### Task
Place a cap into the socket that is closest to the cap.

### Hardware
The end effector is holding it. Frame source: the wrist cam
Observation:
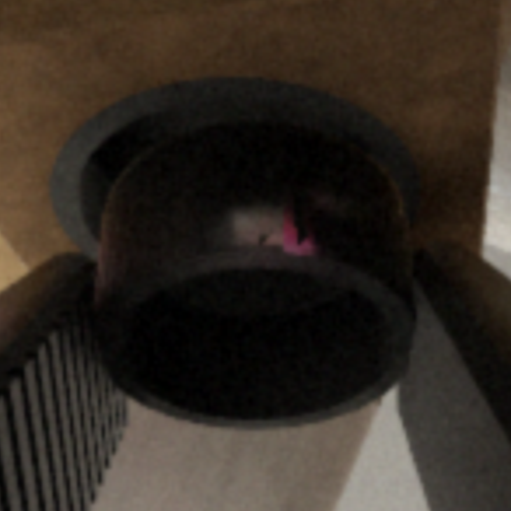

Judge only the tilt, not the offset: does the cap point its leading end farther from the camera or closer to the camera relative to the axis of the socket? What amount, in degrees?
6° farther
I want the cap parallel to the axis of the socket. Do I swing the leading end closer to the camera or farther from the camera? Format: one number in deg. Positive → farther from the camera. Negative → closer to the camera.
-6
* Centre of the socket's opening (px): (237, 210)
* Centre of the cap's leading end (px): (255, 228)
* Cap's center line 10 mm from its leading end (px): (256, 298)
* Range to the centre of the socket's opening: 11.4 cm
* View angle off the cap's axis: 50°
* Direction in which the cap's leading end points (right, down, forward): [-0.02, -0.89, 0.45]
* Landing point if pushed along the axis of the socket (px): (254, 201)
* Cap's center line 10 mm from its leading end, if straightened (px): (256, 303)
